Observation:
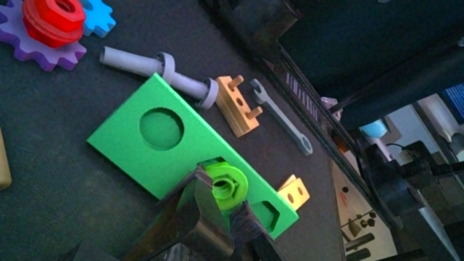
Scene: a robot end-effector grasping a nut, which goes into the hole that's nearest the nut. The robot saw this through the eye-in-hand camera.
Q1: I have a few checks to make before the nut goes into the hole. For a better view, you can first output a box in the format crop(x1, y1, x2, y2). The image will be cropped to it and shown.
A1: crop(160, 120, 260, 220)
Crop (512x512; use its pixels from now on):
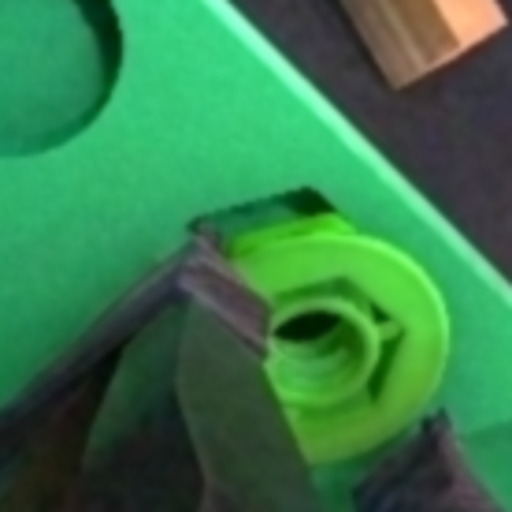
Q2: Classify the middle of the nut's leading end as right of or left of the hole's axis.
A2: Right
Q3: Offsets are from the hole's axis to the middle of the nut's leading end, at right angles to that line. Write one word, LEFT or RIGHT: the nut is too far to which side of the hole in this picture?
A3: RIGHT
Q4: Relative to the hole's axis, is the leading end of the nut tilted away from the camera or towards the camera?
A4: Towards
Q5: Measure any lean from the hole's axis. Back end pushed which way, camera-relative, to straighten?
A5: Toward the camera.
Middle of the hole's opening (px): [274, 297]
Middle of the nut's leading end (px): [301, 300]
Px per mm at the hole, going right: 7.6
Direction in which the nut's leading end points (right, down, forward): [-0.17, -0.40, 0.90]
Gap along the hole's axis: 0.002 m
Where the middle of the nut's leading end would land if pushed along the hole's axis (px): [299, 293]
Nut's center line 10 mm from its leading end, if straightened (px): [309, 336]
